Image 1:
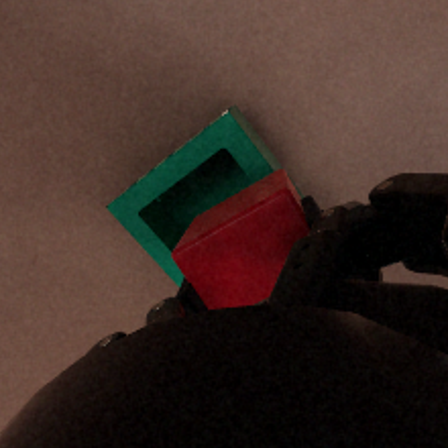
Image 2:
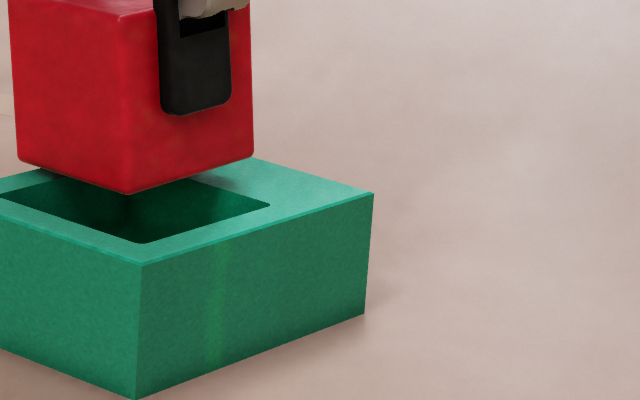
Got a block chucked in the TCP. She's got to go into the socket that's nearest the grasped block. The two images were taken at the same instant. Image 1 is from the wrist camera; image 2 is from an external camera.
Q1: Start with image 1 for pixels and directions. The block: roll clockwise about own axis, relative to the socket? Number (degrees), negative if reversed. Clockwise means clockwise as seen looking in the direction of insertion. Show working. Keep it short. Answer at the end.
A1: Across its leading end, its midline runs from (219, 259) to (307, 210)
Matched to the socket, that would run from (223, 264) to (304, 206)
So it's rolled about 6° clockwise
Answer: 6

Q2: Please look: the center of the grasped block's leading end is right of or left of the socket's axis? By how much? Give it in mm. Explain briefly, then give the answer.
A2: Leading end at (263, 235), socket at (215, 223)
Gap along the axis ≈ 4.4 mm
Pushed straight in, it lands at (263, 232)
Its miss has a component of 48.7 px right
Scale that way ≈ 2.07 px/mm
Offset = 48.7 / 2.07 = 23.5 mm
Answer: right, 23.5 mm

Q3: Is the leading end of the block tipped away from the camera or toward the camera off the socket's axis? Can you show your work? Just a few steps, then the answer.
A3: If it were straight, the block would be seen about 23° from end-on
It's seen about 18° from end-on
Its rear end leans 23 - 18 = 5° toward the camera, so its leading end points away from the camera
Answer: away

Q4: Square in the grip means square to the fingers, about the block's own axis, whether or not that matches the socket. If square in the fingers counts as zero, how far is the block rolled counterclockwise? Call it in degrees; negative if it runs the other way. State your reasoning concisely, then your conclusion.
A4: Across its leading end, its midline runs from (219, 259) to (307, 210)
Square in the fingers, that would run from (219, 259) to (308, 211)
So it's rolled about 0°
Answer: 0

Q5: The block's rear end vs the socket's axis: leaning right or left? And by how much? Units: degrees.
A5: left, 1°

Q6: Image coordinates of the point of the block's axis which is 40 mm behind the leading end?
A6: (262, 267)

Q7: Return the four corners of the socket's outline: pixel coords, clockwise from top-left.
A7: (136, 212), (224, 146), (293, 234), (207, 292)

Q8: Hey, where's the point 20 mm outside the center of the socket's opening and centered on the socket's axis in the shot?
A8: (209, 240)

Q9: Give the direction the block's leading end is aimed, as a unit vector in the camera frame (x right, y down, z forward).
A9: [0.01, -0.23, 0.97]

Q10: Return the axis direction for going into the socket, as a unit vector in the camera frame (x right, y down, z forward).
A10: [0.01, -0.32, 0.95]

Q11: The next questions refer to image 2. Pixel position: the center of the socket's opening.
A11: (135, 200)

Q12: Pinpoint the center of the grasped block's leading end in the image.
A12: (136, 160)

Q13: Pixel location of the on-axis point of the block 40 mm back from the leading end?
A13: (129, 22)

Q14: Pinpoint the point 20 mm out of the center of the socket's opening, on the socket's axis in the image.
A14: (138, 129)

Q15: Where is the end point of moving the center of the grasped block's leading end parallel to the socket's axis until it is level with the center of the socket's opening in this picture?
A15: (135, 175)
